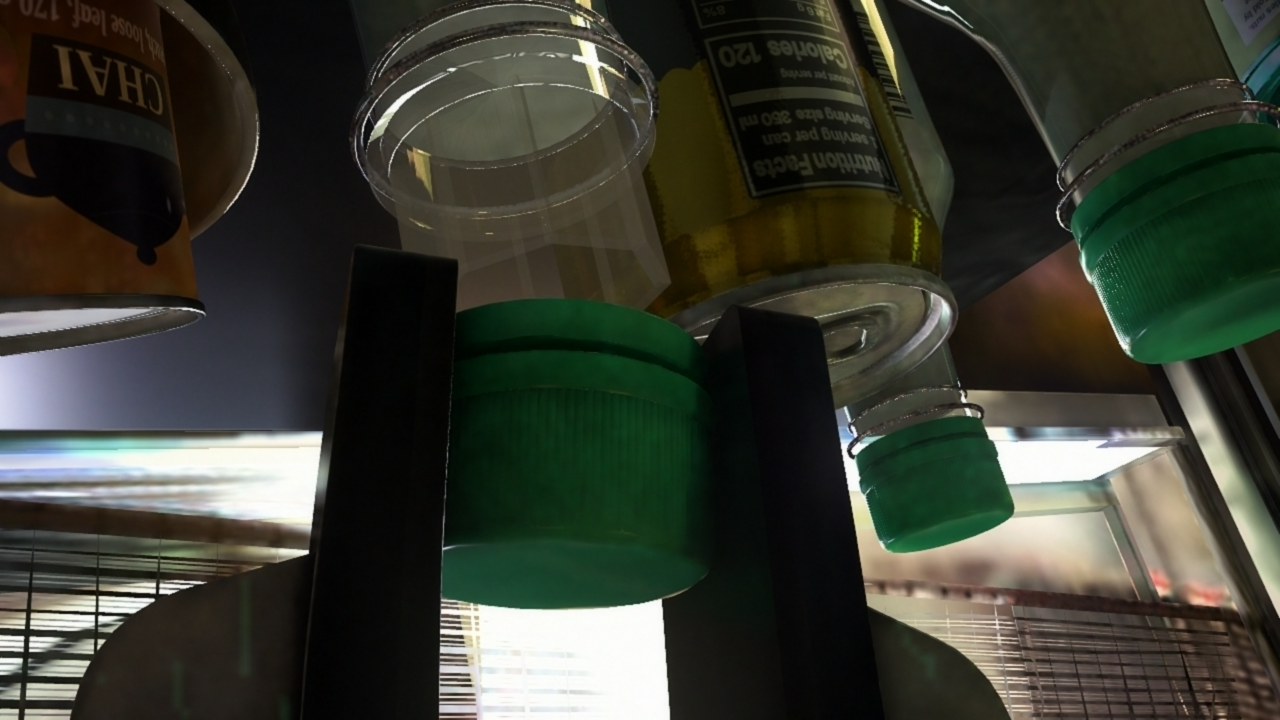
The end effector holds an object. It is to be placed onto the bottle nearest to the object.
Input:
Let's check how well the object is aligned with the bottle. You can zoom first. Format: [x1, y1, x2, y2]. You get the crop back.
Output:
[210, 80, 830, 700]
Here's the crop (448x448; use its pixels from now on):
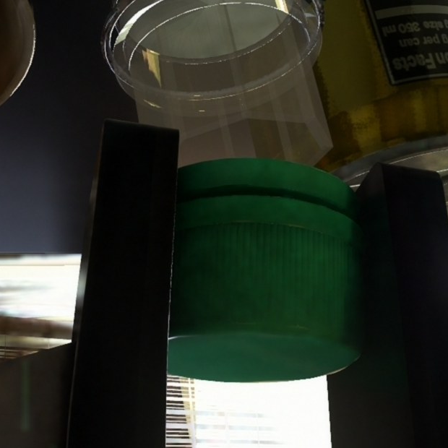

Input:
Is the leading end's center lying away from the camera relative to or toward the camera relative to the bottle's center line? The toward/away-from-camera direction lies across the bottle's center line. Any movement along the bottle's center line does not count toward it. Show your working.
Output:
Leading end at (252, 206), bottle at (242, 159)
Gap along the axis ≈ 3.4 mm
Pushed straight on, it lands at (246, 180)
Its miss has a component of 20.8 px away from the camera
Scale that way ≈ 3.81 px/mm
Offset = 20.8 / 3.81 = 5.5 mm
Answer: away

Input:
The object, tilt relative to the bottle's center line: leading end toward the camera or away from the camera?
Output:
away

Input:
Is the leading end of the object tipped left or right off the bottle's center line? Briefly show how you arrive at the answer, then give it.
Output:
Leading end at (252, 206)
10 mm back along its center line: (250, 288)
If it were straight, that would be at (269, 286)
The difference has a component of 19.3 px left
At about 8.98 px/mm, that's 19.3 / 8.98 = 2.1 mm
Its rear end leans asin(2.1 / 10) = 12° that way, so its leading end points right
Answer: right

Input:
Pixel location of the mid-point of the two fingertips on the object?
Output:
(257, 191)

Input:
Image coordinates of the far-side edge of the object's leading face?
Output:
(260, 245)

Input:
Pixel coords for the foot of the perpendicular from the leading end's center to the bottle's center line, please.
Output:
(248, 187)
